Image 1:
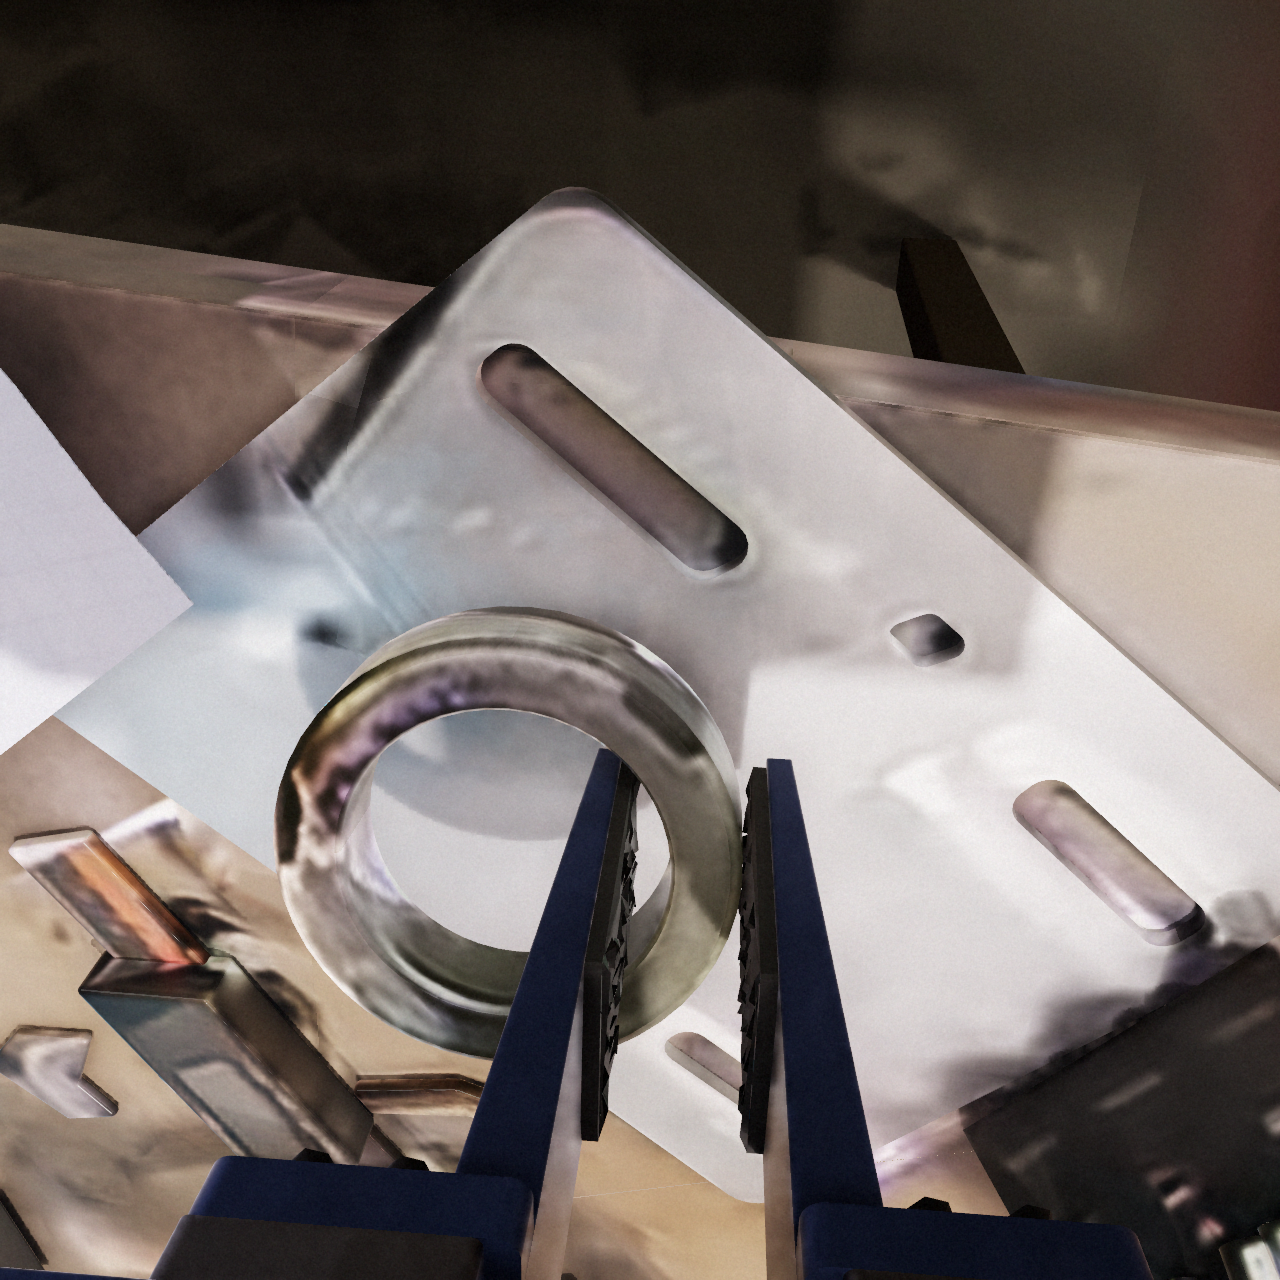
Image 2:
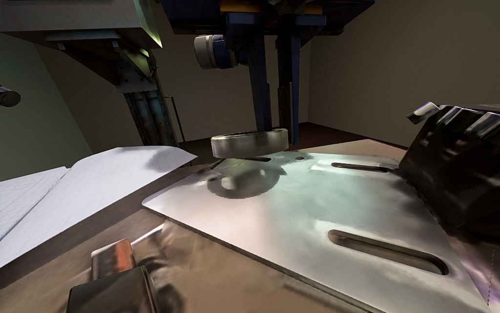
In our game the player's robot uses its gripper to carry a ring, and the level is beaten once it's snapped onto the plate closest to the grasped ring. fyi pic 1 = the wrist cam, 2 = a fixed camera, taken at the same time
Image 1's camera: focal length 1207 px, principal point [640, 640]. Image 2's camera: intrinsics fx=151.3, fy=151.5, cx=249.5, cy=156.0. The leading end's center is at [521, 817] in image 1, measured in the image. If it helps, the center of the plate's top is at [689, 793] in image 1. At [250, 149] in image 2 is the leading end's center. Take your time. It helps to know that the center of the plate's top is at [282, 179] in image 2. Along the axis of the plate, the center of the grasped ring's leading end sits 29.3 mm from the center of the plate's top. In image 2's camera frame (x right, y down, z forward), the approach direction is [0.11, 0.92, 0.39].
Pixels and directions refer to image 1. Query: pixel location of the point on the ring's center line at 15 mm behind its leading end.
[504, 864]

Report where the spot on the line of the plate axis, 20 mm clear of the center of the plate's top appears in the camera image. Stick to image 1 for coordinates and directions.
[679, 866]

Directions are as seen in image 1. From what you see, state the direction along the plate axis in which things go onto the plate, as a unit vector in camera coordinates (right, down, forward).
[0.12, -0.49, 0.86]

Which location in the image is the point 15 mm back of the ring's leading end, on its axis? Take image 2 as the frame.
[248, 133]

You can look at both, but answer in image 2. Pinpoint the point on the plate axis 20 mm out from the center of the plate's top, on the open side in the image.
[282, 160]

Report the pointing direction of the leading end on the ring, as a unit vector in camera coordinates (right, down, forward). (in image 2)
[0.11, 0.98, 0.19]

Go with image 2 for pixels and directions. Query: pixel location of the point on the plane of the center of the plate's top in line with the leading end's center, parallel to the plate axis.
[253, 177]

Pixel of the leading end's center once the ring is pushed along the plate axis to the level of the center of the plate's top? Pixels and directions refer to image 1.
[555, 714]

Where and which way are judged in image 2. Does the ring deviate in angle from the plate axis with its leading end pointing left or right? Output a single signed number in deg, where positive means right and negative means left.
1

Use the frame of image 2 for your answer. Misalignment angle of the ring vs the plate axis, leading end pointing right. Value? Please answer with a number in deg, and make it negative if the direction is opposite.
1

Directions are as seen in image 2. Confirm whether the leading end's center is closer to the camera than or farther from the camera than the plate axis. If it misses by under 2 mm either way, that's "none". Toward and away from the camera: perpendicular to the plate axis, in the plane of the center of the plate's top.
Farther

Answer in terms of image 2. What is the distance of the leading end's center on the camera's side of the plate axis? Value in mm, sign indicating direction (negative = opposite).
-6.8

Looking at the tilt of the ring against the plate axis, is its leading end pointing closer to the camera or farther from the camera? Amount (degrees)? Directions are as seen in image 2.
Closer, 12 degrees

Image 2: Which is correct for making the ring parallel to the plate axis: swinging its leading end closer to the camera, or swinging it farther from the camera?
Farther

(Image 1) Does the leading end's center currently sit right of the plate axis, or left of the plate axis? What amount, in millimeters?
Left, 26.3 mm

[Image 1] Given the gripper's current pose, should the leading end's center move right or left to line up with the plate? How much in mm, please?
Right, 26.3 mm
